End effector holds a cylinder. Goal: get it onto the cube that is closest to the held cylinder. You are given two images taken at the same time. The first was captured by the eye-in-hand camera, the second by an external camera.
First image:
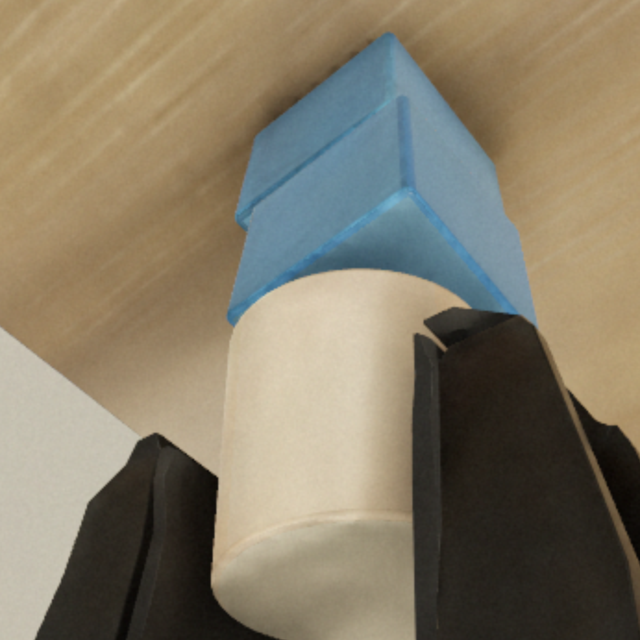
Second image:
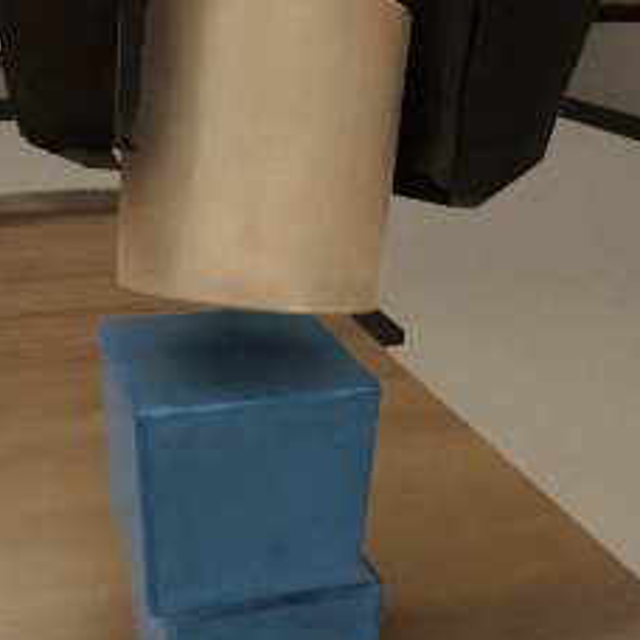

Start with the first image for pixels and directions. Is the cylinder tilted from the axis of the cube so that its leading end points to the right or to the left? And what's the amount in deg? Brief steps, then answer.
Leading end at [359, 354]
20 mm back along its center line: [362, 509]
If it were straight, that would be at [353, 478]
The difference has a component of 9.3 px to the right
At about 10.08 px/mm, that's 9.3 / 10.08 = 0.9 mm
Its back end leans asin(0.9 / 20) = 3° that way, so its leading end points to the left
=> Left, 3°

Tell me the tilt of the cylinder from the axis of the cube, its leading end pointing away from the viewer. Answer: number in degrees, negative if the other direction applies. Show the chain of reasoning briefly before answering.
If it were straight, the cylinder would be seen about 37° from end-on
It's seen about 51° from end-on
Its back end leans 51 - 37 = 14° away from the viewer, so its leading end points toward the viewer
=> -14

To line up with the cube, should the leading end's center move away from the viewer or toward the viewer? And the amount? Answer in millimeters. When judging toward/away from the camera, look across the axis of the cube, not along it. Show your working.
The first image: leading end at [359, 354], cube at [385, 333]
The second image: leading end at [247, 297], cube at [231, 349]
Let g be the gap along the axis, d the offset away from the first image's camera, and s the offset to the right in the first image
s ≈ -3.0 mm
In the first image it looks 2.5 mm out along the axis: 0.58 g + 0.81 d + 0.02 s = 2.5
In the second image it looks 5.8 mm out along the axis: 0.92 g + 0.35 d + 0.15 s = 5.8
Solving: g = 7.7 mm, d = -2.3 mm
=> Away, 2.3 mm

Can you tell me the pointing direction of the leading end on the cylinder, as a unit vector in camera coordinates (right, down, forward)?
[-0.03, -0.78, 0.63]

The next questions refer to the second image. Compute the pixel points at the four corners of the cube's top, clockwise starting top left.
[93, 317], [305, 301], [389, 386], [134, 412]

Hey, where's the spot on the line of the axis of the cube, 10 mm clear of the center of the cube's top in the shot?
[232, 267]

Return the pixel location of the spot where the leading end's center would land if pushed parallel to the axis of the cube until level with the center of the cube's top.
[245, 361]

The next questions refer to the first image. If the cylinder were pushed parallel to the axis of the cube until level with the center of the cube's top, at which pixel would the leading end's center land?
[361, 316]

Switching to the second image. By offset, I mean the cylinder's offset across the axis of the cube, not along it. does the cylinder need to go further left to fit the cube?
yes
